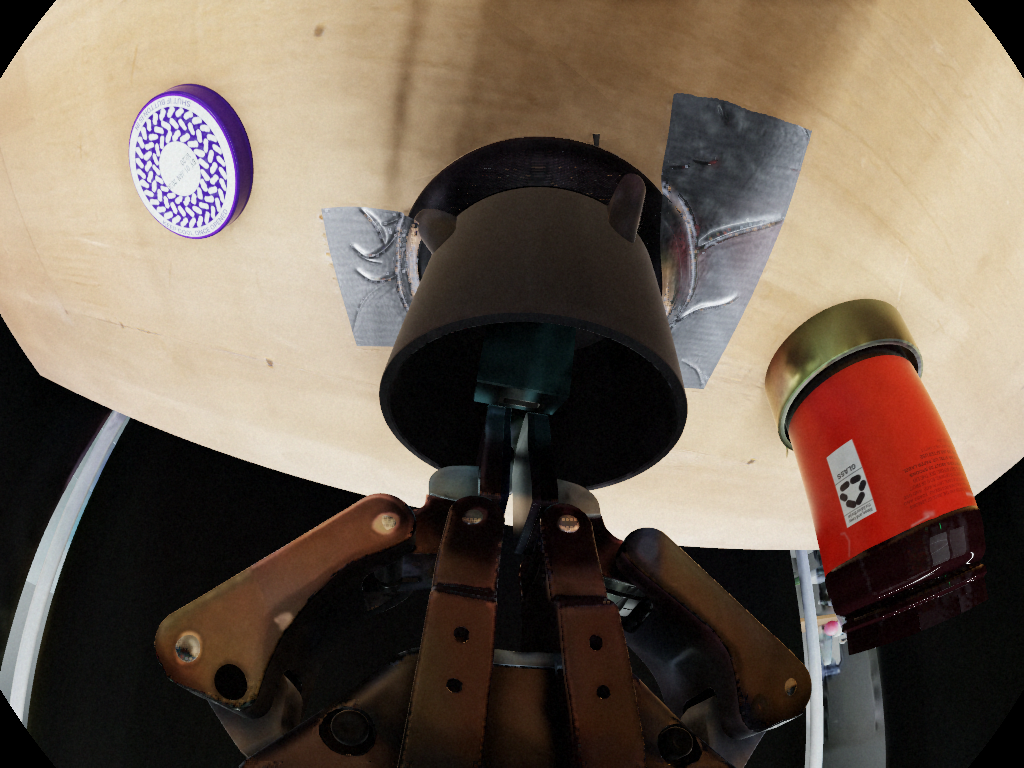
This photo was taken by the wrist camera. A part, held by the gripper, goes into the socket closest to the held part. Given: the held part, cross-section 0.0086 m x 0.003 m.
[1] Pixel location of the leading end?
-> [513, 413]

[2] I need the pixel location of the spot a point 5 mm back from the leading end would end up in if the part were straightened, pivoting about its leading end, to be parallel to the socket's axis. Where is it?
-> [511, 428]

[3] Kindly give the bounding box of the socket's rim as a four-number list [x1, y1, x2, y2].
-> [502, 397, 540, 408]

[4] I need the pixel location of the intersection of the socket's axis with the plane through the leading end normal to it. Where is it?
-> [520, 407]

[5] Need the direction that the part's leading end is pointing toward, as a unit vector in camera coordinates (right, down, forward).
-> [0.13, -0.94, 0.32]

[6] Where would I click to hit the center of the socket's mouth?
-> [521, 403]

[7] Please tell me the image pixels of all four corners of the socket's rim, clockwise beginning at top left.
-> [504, 397], [540, 404], [537, 408], [502, 402]

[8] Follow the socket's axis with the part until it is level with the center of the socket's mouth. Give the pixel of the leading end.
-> [513, 409]

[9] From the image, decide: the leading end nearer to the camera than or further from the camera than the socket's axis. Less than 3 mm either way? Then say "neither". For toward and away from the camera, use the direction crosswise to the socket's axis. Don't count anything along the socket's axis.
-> further

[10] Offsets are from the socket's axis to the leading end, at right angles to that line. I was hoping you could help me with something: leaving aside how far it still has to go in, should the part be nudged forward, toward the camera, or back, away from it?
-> forward

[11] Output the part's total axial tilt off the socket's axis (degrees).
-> 1
